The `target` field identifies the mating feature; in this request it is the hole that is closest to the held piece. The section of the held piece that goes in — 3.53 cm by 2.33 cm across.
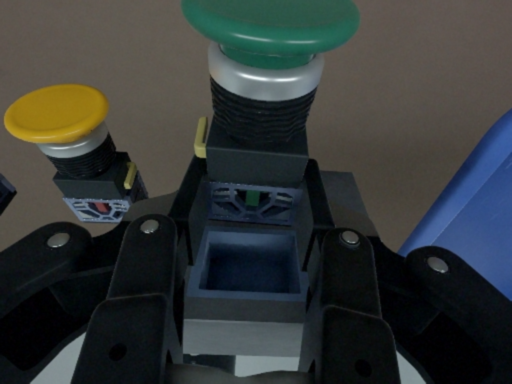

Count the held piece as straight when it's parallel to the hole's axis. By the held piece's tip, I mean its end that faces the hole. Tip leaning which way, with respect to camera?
Away from the camera.
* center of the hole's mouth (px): (250,260)
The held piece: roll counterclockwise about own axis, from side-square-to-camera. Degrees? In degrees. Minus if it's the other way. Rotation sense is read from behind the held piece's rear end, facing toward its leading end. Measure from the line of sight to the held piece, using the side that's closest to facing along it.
1
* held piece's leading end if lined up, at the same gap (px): (253,236)
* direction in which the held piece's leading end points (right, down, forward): [-0.07, 0.63, 0.78]
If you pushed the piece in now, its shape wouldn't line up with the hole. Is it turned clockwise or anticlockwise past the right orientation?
It's turned clockwise past it.
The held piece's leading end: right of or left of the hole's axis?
left
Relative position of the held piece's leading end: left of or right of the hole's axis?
left
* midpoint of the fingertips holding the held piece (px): (254,175)
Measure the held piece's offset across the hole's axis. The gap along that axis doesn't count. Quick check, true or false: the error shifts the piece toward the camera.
False
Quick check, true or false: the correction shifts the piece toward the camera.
True
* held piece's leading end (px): (251,203)
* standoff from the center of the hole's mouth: 17 mm
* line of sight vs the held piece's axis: 37°
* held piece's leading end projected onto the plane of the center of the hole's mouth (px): (249,227)
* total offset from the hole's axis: 18 mm
